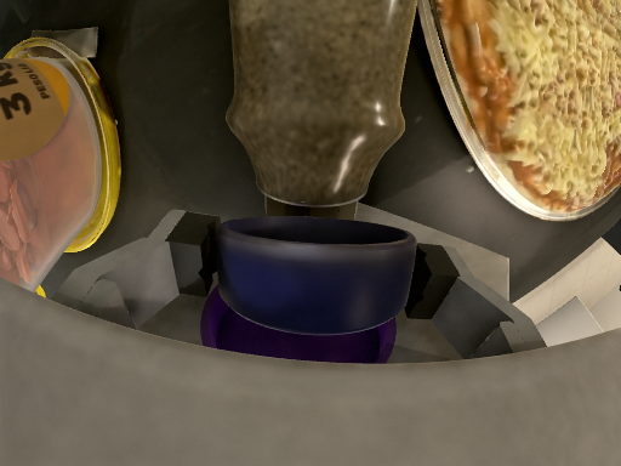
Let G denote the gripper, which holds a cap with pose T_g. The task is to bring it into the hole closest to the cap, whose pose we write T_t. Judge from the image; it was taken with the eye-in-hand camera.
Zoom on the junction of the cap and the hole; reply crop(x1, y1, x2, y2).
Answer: crop(150, 96, 520, 466)
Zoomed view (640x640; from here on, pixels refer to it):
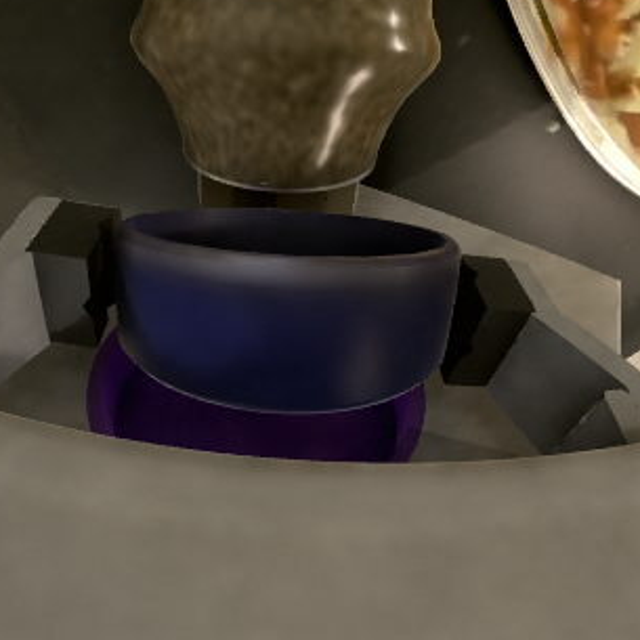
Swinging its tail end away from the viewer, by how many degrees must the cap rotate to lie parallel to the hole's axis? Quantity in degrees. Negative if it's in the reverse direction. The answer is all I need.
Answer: -24
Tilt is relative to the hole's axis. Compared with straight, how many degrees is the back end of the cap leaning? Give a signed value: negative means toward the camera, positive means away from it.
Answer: +24°
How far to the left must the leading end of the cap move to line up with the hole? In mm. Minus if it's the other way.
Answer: 4.5
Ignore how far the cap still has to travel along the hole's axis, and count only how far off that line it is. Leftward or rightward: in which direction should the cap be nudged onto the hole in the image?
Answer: Leftward
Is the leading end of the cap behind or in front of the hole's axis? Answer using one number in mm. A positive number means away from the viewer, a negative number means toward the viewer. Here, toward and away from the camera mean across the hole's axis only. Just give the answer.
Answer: -0.7
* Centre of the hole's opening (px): (256, 374)
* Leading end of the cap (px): (281, 338)
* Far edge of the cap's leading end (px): (279, 295)
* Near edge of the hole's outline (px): (247, 519)
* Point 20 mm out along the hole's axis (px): (257, 296)
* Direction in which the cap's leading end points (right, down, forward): [-0.05, 0.99, 0.15]
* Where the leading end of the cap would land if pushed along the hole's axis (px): (279, 378)
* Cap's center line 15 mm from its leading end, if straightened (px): (286, 270)
